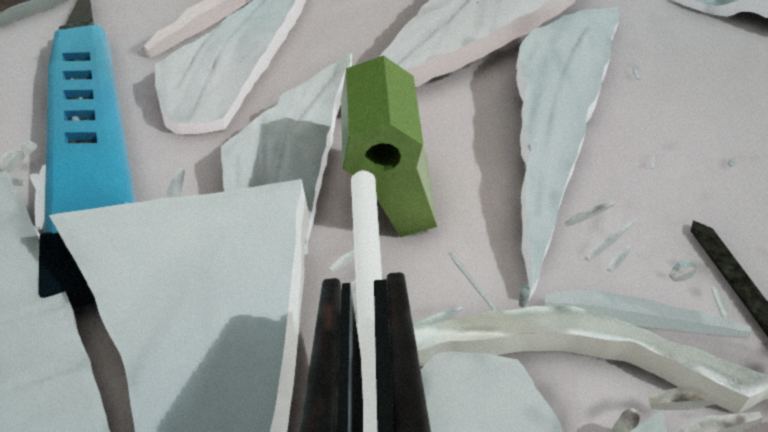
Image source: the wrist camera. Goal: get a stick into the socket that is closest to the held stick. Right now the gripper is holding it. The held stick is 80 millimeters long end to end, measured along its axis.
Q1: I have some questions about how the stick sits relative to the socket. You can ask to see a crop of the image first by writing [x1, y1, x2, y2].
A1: [290, 130, 470, 310]
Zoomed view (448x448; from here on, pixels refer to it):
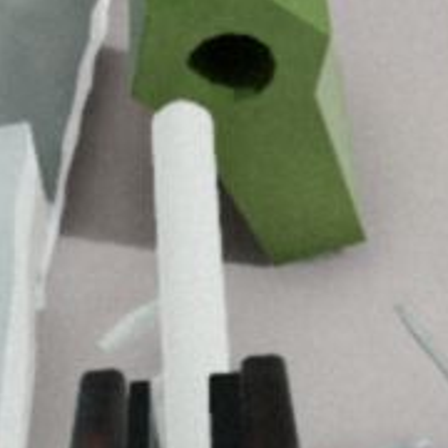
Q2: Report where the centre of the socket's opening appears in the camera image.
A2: (230, 68)
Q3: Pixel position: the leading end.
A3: (181, 110)
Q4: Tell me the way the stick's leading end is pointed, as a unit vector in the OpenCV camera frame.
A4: [-0.06, -0.84, 0.53]
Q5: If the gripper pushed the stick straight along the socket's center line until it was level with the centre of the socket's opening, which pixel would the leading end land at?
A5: (179, 78)
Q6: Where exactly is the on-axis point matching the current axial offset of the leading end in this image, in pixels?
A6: (233, 100)
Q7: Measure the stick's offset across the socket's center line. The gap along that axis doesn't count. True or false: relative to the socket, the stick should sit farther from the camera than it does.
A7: False
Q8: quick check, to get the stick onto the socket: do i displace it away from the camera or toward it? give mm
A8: toward the camera, 1 mm
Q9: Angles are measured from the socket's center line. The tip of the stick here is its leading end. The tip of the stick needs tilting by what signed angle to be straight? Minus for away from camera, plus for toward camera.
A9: -13°
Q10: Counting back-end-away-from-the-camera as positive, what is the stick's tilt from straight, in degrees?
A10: 13 degrees
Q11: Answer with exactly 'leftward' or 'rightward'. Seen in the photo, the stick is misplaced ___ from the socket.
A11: leftward
